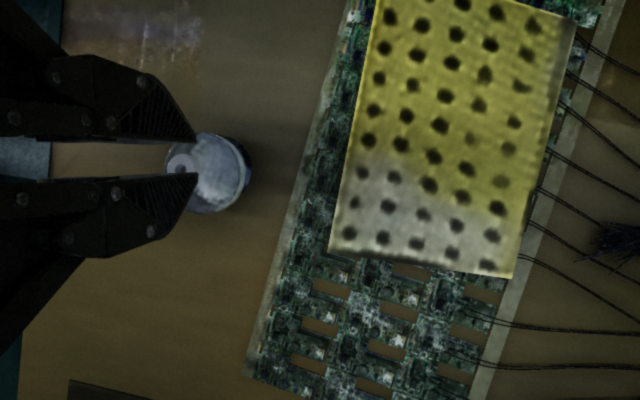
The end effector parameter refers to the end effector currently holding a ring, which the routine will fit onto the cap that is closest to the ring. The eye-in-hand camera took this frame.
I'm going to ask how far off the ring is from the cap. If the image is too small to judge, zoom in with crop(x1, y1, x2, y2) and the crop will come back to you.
crop(110, 80, 300, 270)
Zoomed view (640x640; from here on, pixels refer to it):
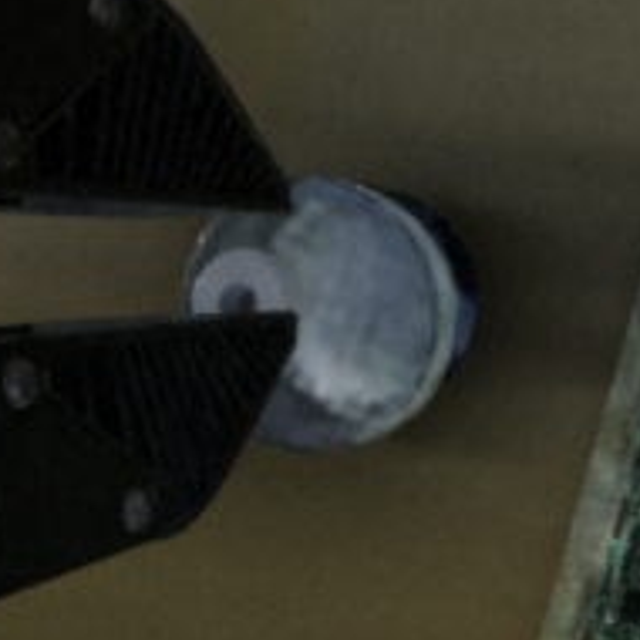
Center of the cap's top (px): (305, 315)
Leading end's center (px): (256, 307)
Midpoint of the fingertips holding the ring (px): (214, 305)
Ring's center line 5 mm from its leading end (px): (238, 304)
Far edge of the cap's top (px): (176, 313)
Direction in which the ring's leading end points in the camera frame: [0.20, 0.03, 0.98]
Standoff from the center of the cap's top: 3.15 cm
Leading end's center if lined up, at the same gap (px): (207, 314)
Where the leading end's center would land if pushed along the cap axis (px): (347, 309)
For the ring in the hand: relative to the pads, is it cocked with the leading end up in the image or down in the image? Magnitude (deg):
7° down
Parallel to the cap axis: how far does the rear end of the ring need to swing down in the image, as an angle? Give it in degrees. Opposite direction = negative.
5
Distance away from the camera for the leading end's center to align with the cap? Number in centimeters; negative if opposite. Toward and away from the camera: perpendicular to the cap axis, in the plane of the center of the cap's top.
0.75
